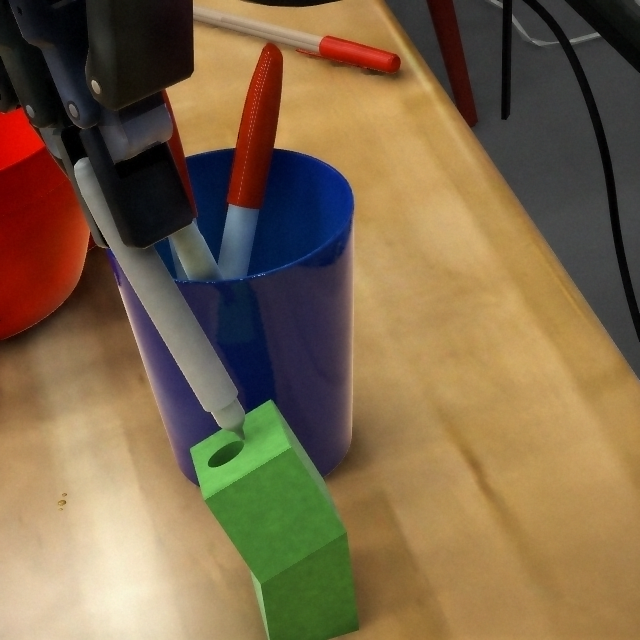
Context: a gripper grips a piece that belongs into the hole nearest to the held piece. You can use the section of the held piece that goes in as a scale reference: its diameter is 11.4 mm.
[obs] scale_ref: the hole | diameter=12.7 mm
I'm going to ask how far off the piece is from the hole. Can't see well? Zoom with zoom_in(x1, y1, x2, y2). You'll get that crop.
zoom_in(150, 340, 320, 510)
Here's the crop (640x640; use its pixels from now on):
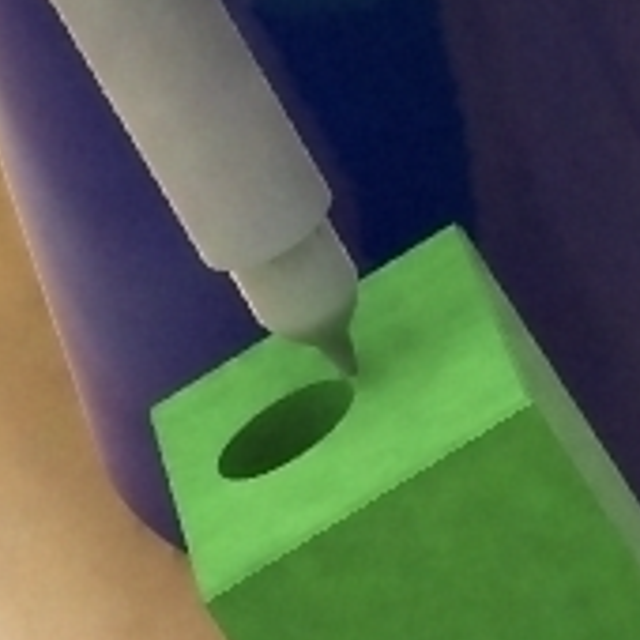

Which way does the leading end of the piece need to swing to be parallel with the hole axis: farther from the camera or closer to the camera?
Closer

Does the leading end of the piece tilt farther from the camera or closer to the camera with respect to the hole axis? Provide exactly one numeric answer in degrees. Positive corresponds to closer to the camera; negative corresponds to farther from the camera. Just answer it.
-4.7
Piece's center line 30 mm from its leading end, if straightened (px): (158, 76)

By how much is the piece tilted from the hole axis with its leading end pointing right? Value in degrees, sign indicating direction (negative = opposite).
-3.0

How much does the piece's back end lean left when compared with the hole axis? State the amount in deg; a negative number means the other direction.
-3.0

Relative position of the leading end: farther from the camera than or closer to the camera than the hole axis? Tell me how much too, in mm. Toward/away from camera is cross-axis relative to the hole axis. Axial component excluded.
Farther, 1.6 mm

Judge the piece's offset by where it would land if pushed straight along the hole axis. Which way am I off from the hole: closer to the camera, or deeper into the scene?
Deeper into the scene.
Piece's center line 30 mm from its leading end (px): (181, 74)
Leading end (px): (353, 373)
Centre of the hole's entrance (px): (285, 429)
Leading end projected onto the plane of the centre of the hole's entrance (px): (354, 375)

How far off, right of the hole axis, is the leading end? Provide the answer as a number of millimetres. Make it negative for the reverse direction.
6.9

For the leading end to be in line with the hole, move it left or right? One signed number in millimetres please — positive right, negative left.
-6.9
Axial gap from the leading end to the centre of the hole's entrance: 0.2 mm
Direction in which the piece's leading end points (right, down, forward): [0.43, 0.80, 0.41]
